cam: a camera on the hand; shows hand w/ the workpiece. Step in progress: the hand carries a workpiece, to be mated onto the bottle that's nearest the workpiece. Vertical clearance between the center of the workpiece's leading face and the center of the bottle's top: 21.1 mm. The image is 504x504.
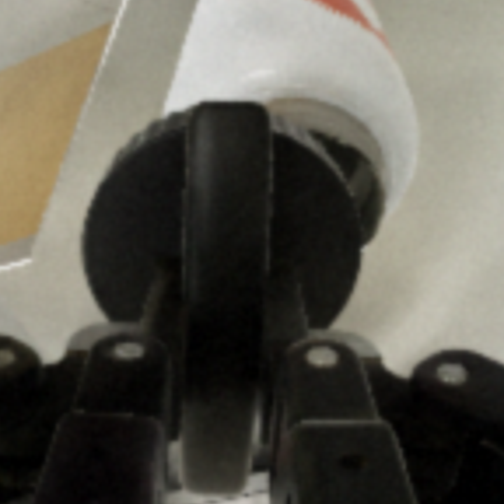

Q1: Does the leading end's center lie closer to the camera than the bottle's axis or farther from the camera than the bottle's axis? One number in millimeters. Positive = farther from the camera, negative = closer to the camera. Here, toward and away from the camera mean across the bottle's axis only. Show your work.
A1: Leading end at (221, 226), bottle at (291, 210)
Gap along the axis ≈ 21.1 mm
Pushed straight on, it lands at (226, 184)
Its miss has a component of 24.5 px closer to the camera
Scale that way ≈ 2.76 px/mm
Offset = 24.5 / 2.76 = 8.9 mm
Answer: -8.9
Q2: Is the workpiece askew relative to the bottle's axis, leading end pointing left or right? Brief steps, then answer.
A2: Leading end at (221, 226)
50 mm back along its center line: (223, 317)
If it were straight, that would be at (205, 363)
The difference has a component of 17.5 px right
At about 4.9 px/mm, that's 17.5 / 4.9 = 3.6 mm
Its rear end leans asin(3.6 / 50) = 4° that way, so its leading end points left
Answer: Left
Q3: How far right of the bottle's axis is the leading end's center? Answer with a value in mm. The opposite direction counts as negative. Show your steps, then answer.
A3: Leading end at (221, 226), bottle at (291, 210)
Gap along the axis ≈ 21.1 mm
Pushed straight on, it lands at (226, 184)
Its miss has a component of 65.7 px left
Scale that way ≈ 3.39 px/mm
Offset = 65.7 / 3.39 = 19.4 mm
Answer: -19.4
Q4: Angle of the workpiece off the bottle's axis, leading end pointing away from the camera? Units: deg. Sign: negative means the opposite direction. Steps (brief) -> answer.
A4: If it were straight, the workpiece would be seen about 37° from end-on
It's seen about 22° from end-on
Its rear end leans 37 - 22 = 15° closer to the camera, so its leading end points farther from the camera
Answer: 15
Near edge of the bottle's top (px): (296, 126)
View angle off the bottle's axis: 35°
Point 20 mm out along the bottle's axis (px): (292, 251)
